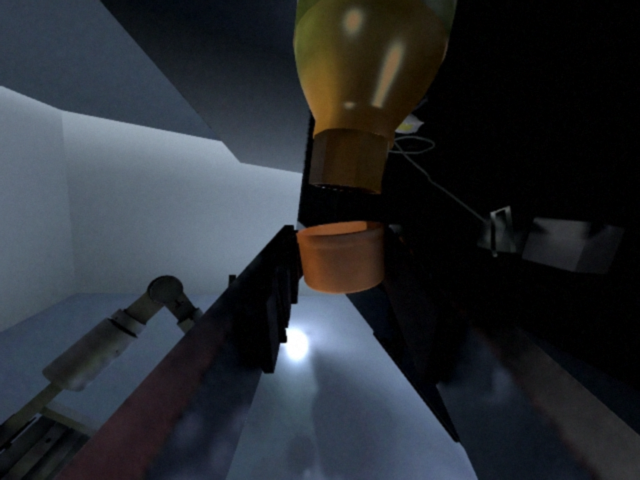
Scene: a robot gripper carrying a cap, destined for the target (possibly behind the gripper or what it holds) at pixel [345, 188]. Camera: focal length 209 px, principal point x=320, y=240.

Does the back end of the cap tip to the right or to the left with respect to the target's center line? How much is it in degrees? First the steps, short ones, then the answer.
Leading end at x=338, y=227
10 mm back along its center line: x=341, y=254
If it were straight, that would be at x=334, y=254
The difference has a component of 6.7 px to the right
At about 2.71 px/mm, that's 6.7 / 2.71 = 2.5 mm
Its back end leans asin(2.5 / 10) = 14° that way, so its leading end points to the left
So: 14° right

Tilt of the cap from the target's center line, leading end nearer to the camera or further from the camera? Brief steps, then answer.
Leading end at x=338, y=227
10 mm back along its center line: x=341, y=254
If it were straight, that would be at x=334, y=254
The difference has a component of 0.2 px further from the camera
At about 0.64 px/mm, that's 0.2 / 0.64 = 0.3 mm
Its back end leans asin(0.3 / 10) = 2° that way, so its leading end points nearer to the camera
So: nearer

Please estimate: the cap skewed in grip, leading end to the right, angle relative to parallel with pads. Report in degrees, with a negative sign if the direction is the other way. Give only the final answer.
-6

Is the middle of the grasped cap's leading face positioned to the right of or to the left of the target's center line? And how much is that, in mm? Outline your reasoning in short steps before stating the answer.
Leading end at x=338, y=227, target at x=345, y=188
Gap along the axis ≈ 13.8 mm
Pushed straight on, it lands at x=344, y=188
Its miss has a component of 0.1 px to the left
Scale that way ≈ 2.87 px/mm
Offset = 0.1 / 2.87 = 0.0 mm
So: 0.0 mm

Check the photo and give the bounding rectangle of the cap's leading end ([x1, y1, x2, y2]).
[296, 221, 383, 236]

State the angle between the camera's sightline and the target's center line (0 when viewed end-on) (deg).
86

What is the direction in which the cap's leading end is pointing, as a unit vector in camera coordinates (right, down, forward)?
[-0.11, -0.98, -0.19]
